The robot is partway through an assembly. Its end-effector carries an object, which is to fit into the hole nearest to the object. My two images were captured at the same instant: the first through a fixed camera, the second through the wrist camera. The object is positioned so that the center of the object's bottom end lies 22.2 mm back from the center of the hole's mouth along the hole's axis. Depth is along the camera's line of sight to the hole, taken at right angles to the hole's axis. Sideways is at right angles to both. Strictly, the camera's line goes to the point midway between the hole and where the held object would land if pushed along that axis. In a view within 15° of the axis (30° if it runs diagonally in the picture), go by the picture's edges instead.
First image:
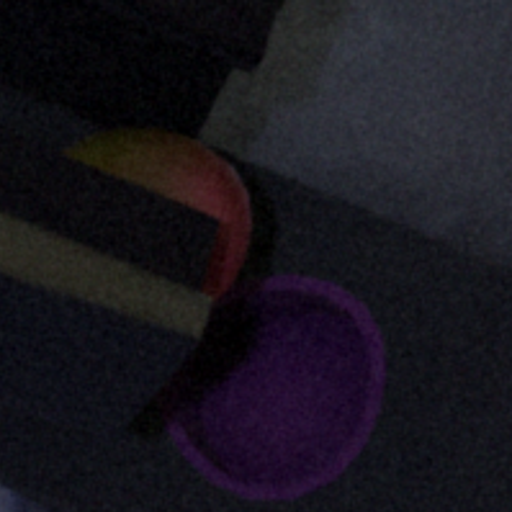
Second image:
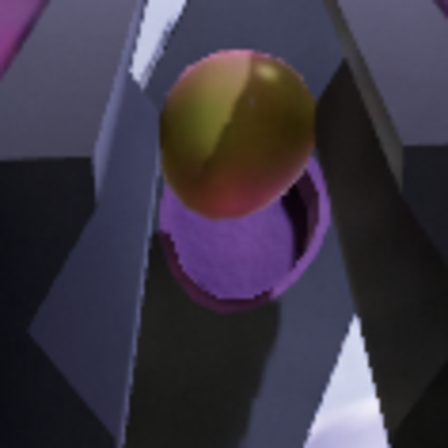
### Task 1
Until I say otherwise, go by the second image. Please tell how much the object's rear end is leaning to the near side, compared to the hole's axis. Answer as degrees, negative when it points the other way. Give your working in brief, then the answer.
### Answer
If it were straight, the object would be seen about 25° from end-on
It's seen about 34° from end-on
Its rear end leans 34 - 25 = 9° to the far side, so its leading end points to the near side
Answer: -9

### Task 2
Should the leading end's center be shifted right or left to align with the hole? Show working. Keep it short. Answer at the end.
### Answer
Leading end at (233, 148), hole at (245, 219)
Gap along the axis ≈ 22.2 mm
Pushed straight in, it lands at (201, 217)
Its miss has a component of 39.8 px left
Scale that way ≈ 7.89 px/mm
Offset = 39.8 / 7.89 = 5.0 mm
Answer: Right

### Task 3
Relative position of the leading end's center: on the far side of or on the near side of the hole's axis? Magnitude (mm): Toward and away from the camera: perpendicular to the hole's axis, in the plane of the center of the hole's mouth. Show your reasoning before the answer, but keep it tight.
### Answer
The second image: leading end at (233, 148), hole at (245, 219)
The first image: leading end at (151, 235), hole at (266, 386)
Let g be the gap along the axis, d the offset away from the second image's camera, and s the offset to the right in the second image
s ≈ -5.0 mm
In the second image it looks 6.0 mm out along the axis: 0.39 g + 0.92 d + 0.04 s = 6.0
In the first image it looks 15.9 mm out along the axis: 0.6 g - 0.79 d - 0.09 s = 15.9
Solving: g = 22.2 mm, d = -2.7 mm
Answer: 2.7 mm to the near side
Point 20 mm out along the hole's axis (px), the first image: (155, 305)
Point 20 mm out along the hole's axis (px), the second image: (279, 158)
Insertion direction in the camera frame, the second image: [-0.16, 0.28, 0.94]
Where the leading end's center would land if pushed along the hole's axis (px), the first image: (274, 328)
